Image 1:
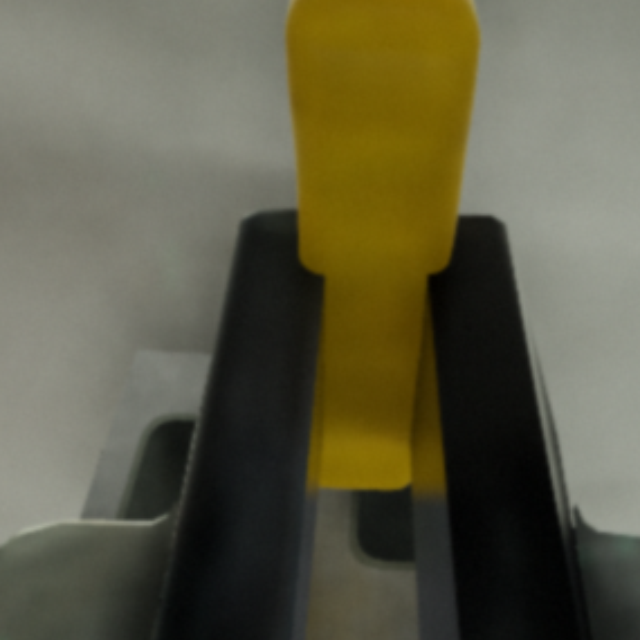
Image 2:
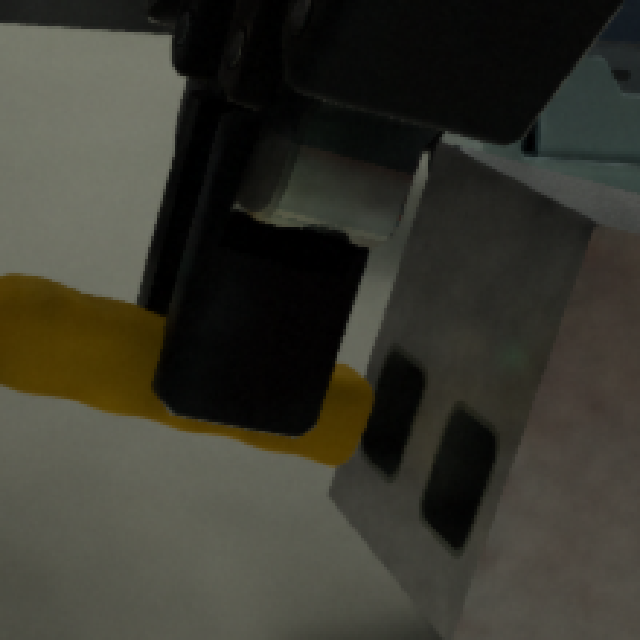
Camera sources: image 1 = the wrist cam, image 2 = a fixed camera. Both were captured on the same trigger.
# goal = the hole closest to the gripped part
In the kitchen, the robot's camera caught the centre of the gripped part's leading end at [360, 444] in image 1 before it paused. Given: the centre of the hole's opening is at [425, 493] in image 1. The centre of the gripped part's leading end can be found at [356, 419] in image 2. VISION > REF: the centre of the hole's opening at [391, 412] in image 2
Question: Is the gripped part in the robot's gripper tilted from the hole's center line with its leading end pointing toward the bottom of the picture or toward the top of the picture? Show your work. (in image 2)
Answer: Leading end at [356, 419]
30 mm back along its center line: [151, 365]
If it were straight, that would be at [145, 379]
The difference has a component of 14.7 px toward the top of the picture
At about 7.84 px/mm, that's 14.7 / 7.84 = 1.9 mm
Its tail end leans asin(1.9 / 30) = 4° that way, so its leading end points toward the bottom of the picture
=> down
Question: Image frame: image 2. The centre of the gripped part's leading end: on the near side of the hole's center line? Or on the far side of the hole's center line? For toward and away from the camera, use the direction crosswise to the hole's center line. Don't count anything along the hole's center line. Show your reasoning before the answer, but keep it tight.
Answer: Image 2: leading end at [356, 419], hole at [391, 412]
Image 1: leading end at [360, 444], hole at [425, 493]
Let g be the gap along the axis, d the offset away from image 2's camera, and s the offset downward in image 2
s ≈ 1.9 mm
In image 2 it looks 4.4 mm out along the axis: 0.91 g + 0.42 d = 4.4
In image 1 it looks -7.3 mm across the axis (right is positive): 0.91 d - 0.42 s = -7.3
Solving: g = 8.1 mm, d = -7.1 mm
=> near side
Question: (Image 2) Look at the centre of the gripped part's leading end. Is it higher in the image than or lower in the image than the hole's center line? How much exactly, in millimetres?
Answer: 1.9 mm lower
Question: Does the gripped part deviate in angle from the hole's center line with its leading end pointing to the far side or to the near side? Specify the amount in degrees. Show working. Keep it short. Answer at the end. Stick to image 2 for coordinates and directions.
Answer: If it were straight, the gripped part would be seen about 66° from end-on
It's seen about 64° from end-on
Its tail end leans 66 - 64 = 2° to the near side, so its leading end points to the far side
=> 2° to the far side
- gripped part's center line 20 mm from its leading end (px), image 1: [366, 316]
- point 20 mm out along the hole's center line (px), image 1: [445, 371]
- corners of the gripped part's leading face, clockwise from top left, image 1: [317, 395], [410, 400], [409, 500], [306, 494]
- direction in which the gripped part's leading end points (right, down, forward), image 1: [-0.03, 0.73, 0.68]
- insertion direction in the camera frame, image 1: [-0.05, 0.78, 0.63]
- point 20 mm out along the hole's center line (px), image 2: [260, 386]
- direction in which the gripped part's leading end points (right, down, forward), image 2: [0.88, 0.23, 0.41]
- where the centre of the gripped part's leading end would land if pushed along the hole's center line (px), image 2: [410, 429]
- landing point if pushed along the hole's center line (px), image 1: [357, 490]
